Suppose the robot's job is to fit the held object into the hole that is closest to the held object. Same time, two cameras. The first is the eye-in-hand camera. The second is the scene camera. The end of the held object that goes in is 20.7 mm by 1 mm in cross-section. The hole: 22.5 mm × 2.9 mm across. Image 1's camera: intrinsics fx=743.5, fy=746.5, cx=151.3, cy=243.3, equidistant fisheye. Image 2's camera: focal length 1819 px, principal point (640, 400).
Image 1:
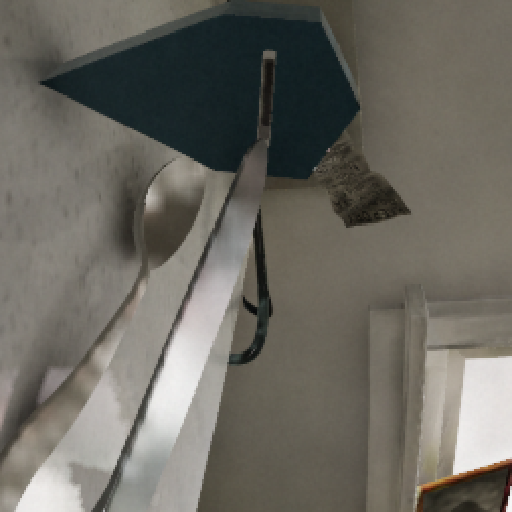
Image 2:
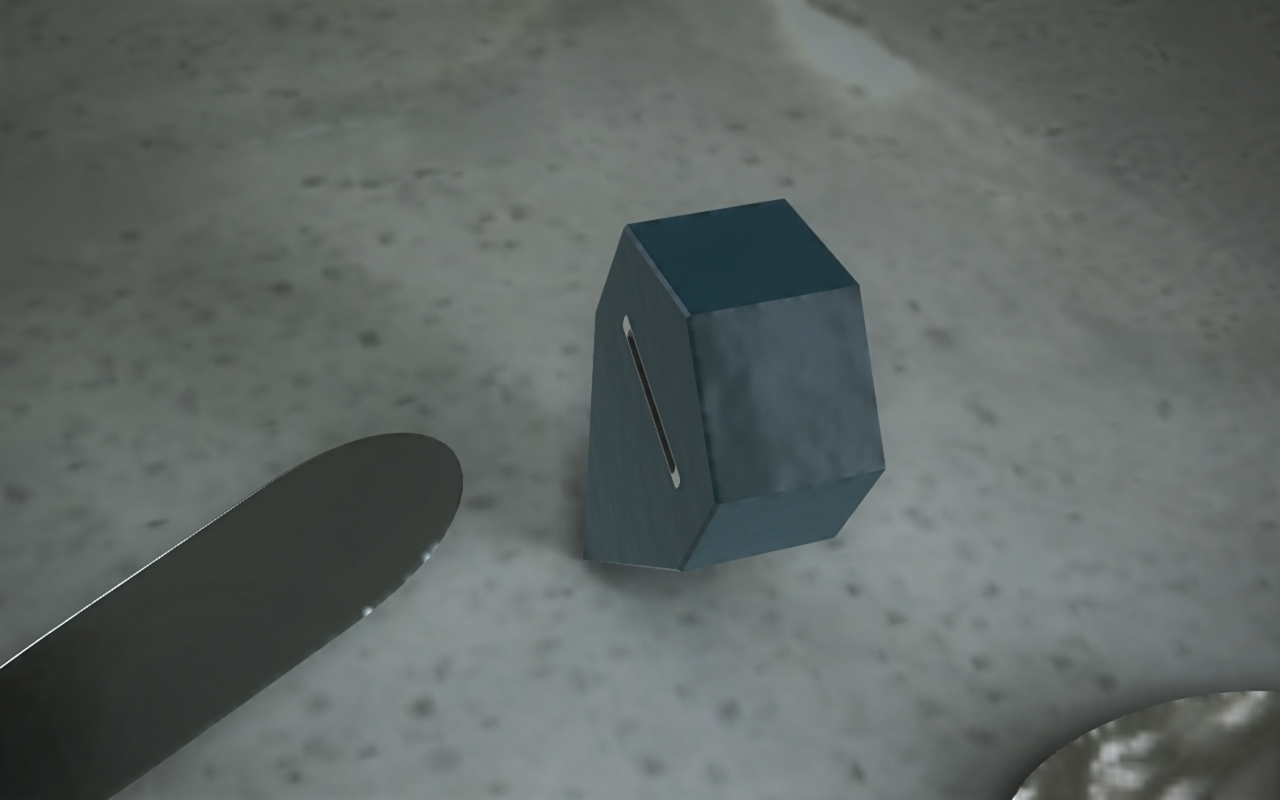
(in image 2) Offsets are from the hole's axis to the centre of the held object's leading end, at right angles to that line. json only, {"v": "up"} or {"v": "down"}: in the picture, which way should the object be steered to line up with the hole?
{"v": "up"}
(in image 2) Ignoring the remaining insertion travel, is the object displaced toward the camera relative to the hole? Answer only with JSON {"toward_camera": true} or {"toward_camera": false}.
{"toward_camera": true}
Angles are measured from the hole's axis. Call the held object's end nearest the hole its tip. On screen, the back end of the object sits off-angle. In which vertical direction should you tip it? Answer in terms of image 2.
Up
